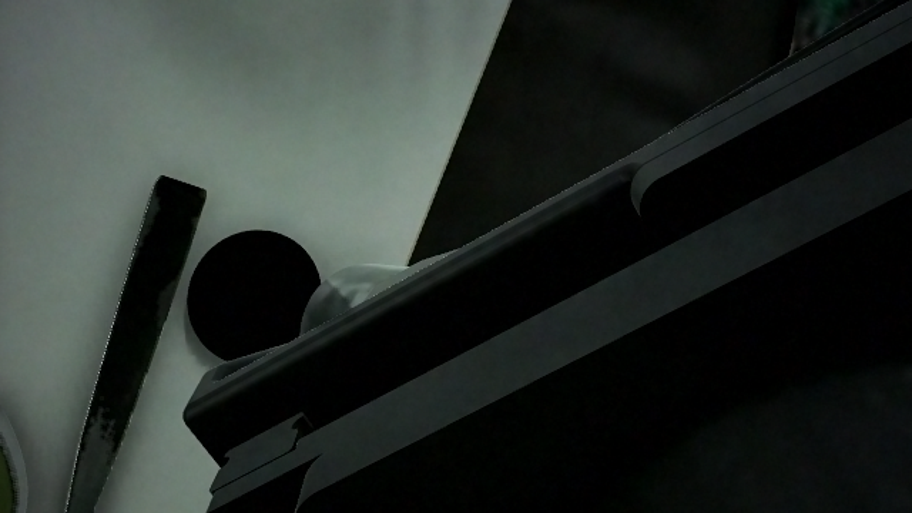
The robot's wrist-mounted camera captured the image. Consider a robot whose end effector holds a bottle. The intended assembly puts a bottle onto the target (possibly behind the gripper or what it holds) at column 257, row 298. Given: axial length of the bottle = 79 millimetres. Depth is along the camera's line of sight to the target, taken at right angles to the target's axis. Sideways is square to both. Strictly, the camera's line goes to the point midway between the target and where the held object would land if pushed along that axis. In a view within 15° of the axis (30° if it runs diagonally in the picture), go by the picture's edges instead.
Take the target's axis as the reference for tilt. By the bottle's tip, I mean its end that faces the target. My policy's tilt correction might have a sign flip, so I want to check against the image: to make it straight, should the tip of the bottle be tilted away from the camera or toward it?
The tip should be tilted toward the camera.
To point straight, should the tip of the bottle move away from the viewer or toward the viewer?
toward
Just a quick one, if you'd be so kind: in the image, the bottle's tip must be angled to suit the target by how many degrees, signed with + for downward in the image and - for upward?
-4°
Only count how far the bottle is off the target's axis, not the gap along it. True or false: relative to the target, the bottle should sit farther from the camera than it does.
False
